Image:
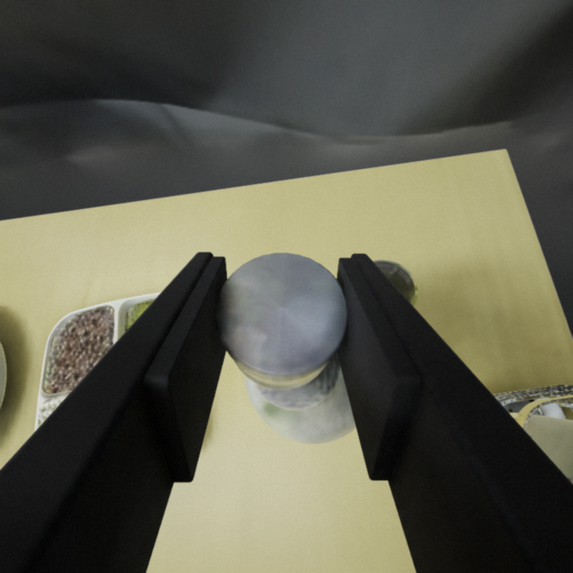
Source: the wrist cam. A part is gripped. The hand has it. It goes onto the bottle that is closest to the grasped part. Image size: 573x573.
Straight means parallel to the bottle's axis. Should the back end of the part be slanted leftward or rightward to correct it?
It should be slanted leftward.

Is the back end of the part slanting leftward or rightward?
It slants rightward.

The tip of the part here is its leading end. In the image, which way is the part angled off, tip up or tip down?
Tip down

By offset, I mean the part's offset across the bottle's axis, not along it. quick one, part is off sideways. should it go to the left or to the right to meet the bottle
to the right

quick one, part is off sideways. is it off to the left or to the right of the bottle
to the left

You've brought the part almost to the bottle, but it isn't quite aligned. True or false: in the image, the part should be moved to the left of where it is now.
False

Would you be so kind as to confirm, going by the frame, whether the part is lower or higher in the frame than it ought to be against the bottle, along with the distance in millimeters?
Higher, 6 mm

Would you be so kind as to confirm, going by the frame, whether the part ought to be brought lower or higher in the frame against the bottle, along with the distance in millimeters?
Lower, 6 mm
